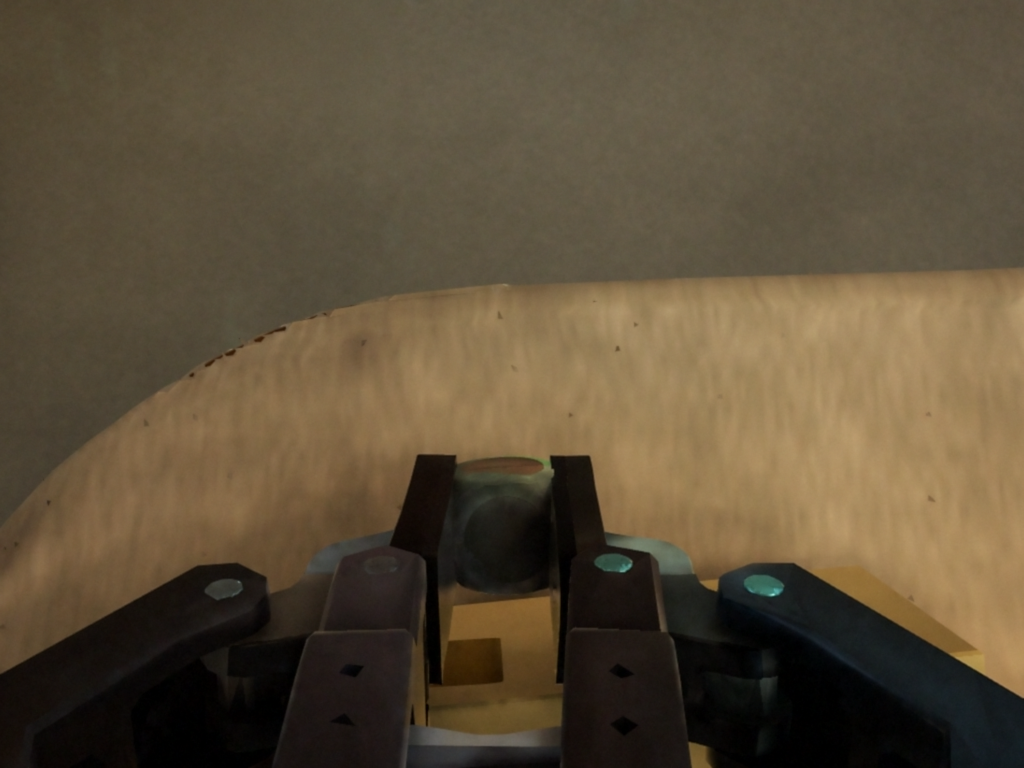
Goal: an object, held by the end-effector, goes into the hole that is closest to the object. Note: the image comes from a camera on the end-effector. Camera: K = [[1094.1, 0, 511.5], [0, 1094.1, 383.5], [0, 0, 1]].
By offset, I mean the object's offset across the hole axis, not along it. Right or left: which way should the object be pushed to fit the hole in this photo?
It should be pushed to the left.
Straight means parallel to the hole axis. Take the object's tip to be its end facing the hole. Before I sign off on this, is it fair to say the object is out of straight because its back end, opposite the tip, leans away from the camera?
No
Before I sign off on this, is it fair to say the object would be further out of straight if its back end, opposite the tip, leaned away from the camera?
No
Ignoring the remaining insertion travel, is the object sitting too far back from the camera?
No.
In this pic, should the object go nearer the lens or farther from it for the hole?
Farther
